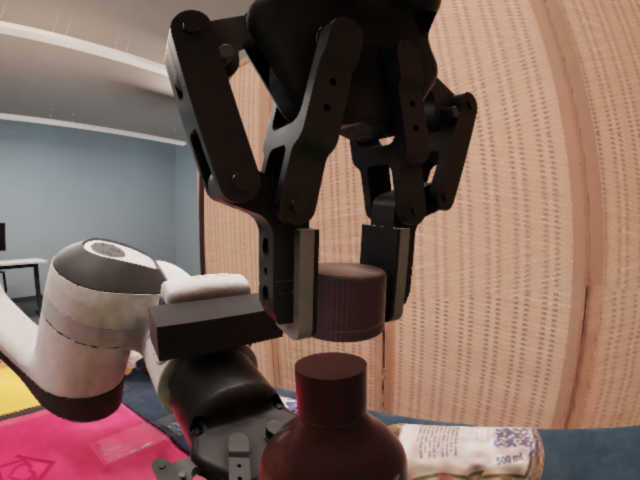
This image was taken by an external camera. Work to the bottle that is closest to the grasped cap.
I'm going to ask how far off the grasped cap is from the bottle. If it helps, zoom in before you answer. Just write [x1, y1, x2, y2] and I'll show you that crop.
[260, 230, 440, 410]
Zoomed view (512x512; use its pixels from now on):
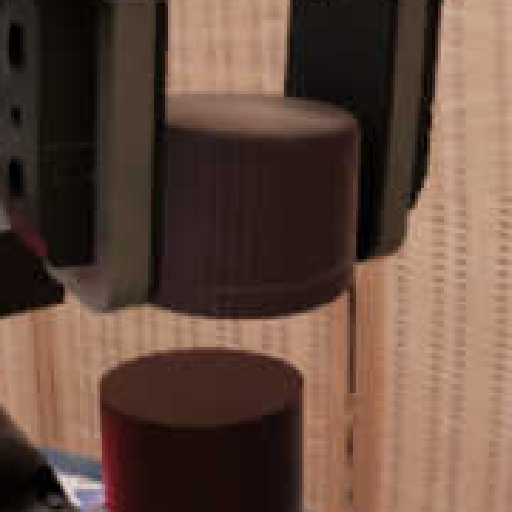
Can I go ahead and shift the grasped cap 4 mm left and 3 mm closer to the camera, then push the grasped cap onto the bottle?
No. Tilt the grasped cap's back end 3° left and 4° farther from the camera, pivoting on its leading end. Then make that move, and guide it straight on.
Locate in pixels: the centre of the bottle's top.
(201, 382)
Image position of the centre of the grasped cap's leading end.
(230, 276)
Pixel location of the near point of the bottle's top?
(200, 426)
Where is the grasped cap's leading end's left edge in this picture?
(108, 272)
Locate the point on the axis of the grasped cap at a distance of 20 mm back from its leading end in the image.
(236, 131)
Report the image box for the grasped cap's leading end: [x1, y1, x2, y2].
[107, 238, 353, 324]
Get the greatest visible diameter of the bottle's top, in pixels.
206 px
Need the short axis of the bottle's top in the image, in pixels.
79 px
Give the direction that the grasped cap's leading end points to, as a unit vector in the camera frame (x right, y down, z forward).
[-0.02, 0.99, 0.10]
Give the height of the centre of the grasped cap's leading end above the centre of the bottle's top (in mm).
14 mm
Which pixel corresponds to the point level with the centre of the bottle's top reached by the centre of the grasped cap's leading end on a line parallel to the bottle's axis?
(231, 373)
